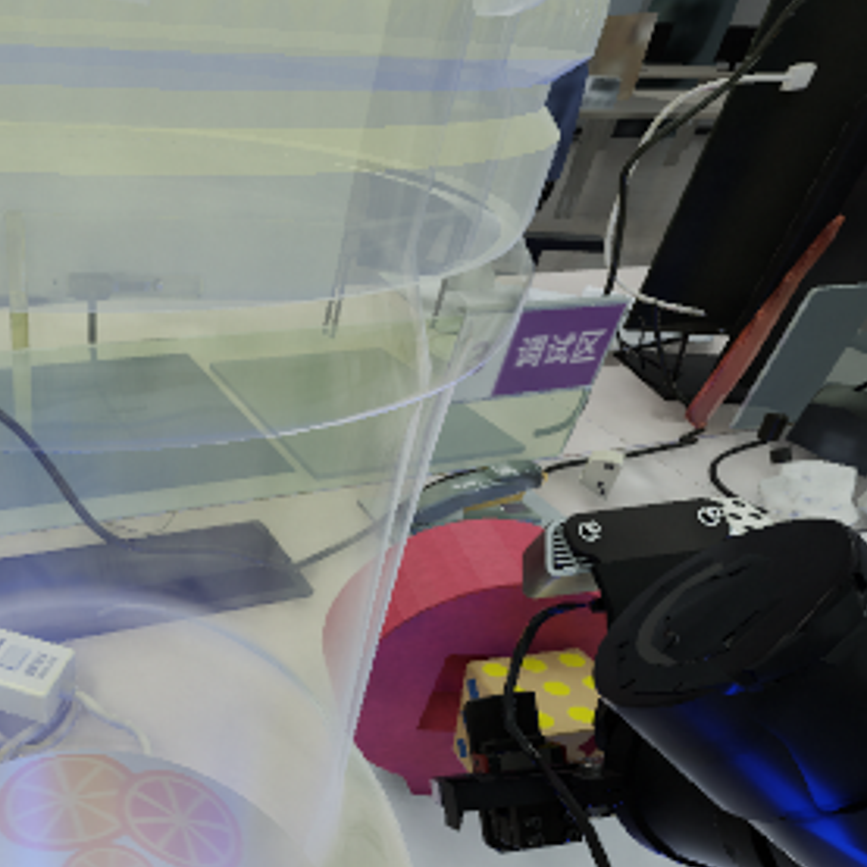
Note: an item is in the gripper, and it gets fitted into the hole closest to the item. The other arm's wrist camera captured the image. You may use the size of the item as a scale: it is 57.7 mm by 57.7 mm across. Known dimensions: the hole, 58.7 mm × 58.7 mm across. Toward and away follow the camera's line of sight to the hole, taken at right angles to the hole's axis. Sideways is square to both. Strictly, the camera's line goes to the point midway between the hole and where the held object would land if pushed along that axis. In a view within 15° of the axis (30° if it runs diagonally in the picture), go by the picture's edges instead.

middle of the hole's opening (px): (485, 695)
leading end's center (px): (512, 700)
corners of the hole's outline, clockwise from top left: (447, 654), (562, 657), (519, 733), (415, 730)
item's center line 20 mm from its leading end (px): (534, 724)
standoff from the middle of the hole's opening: 10.0 mm
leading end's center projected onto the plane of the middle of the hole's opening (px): (505, 686)
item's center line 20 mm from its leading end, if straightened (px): (528, 730)
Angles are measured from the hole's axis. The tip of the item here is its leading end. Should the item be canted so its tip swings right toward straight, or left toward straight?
Right
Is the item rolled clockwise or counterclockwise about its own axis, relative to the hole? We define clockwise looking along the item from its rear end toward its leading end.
counterclockwise
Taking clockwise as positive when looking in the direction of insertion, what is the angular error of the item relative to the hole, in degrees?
-7°
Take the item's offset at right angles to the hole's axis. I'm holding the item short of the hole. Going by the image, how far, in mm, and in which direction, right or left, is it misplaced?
11.0 mm, right
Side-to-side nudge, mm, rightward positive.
-11.0 mm
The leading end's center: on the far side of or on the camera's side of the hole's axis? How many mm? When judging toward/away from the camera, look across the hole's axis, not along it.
Can't tell exactly from this view: somewhere between 8.0 mm to the camera's side and 3.0 mm to the far side. I'd look again from closer, or from another side.
